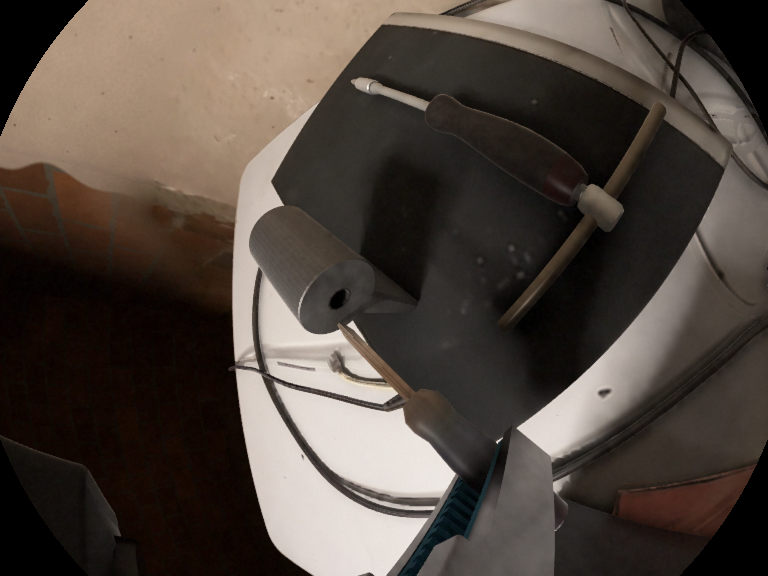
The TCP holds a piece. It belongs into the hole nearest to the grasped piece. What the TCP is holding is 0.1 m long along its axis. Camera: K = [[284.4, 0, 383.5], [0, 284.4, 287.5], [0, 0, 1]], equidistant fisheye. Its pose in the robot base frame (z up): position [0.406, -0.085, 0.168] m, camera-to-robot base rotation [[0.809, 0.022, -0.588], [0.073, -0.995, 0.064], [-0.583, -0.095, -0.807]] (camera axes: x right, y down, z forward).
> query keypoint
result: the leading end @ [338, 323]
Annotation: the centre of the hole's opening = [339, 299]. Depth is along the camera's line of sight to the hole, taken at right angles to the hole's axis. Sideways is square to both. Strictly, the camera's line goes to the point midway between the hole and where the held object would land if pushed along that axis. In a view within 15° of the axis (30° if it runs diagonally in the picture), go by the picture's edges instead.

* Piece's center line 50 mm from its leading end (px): [445, 428]
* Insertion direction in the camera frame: [-0.65, -0.55, 0.53]
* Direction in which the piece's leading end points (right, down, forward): [-0.68, -0.59, 0.44]
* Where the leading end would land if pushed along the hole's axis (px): [338, 322]
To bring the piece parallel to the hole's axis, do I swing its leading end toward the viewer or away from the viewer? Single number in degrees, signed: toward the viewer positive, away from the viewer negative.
-6
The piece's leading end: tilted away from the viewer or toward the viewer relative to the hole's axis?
Toward
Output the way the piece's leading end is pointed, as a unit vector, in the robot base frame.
[-0.82, 0.56, 0.10]
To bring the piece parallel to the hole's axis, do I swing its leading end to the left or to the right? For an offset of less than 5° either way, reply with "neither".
neither
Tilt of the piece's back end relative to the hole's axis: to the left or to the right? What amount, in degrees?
Right, 1°
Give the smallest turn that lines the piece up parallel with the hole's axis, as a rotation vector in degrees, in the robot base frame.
[-3, -5, 3]
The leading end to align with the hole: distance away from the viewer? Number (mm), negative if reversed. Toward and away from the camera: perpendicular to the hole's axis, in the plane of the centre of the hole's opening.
-9.4
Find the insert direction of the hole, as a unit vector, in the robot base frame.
[-0.85, 0.53, 0.00]
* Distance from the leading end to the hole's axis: 11.0 mm
